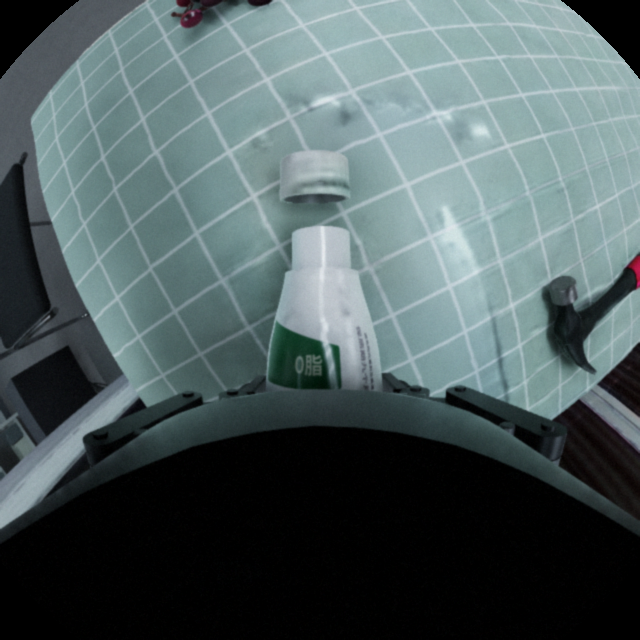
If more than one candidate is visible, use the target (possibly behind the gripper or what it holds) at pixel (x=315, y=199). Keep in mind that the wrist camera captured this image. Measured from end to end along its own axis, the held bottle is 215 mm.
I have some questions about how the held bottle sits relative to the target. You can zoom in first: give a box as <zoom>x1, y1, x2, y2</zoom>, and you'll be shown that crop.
<zoom>120, 100, 450, 430</zoom>
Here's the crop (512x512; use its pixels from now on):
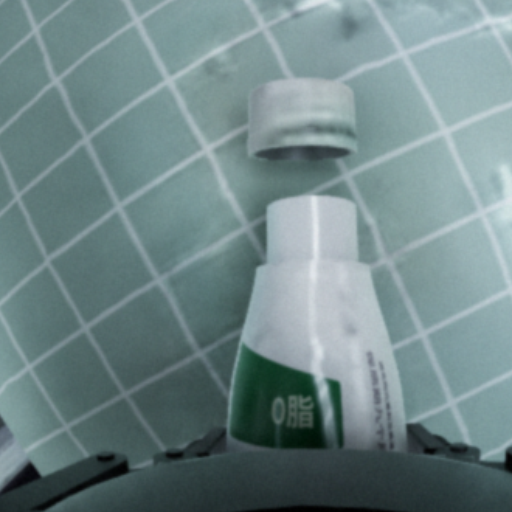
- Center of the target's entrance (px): x=302, y=153
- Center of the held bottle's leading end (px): x=311, y=208
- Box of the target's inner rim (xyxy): [253, 145, 351, 160]
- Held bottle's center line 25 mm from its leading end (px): x=313, y=281
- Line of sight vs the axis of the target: 81 degrees
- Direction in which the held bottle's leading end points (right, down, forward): [-0.02, -1.00, -0.05]
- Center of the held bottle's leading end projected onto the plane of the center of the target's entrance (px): x=310, y=151
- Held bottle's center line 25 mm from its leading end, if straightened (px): x=312, y=280

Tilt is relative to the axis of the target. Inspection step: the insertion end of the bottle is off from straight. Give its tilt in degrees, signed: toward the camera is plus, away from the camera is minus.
-14°

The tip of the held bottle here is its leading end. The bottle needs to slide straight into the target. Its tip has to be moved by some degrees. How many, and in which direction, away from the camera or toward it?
14 degrees, toward the camera.

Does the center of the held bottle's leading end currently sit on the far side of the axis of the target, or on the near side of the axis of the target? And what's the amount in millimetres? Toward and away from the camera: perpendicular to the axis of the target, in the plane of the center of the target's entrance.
Unclear from this view: somewhere between 11.0 mm to the near side and 5.0 mm to the far side. I'd look again from closer, or from another side.
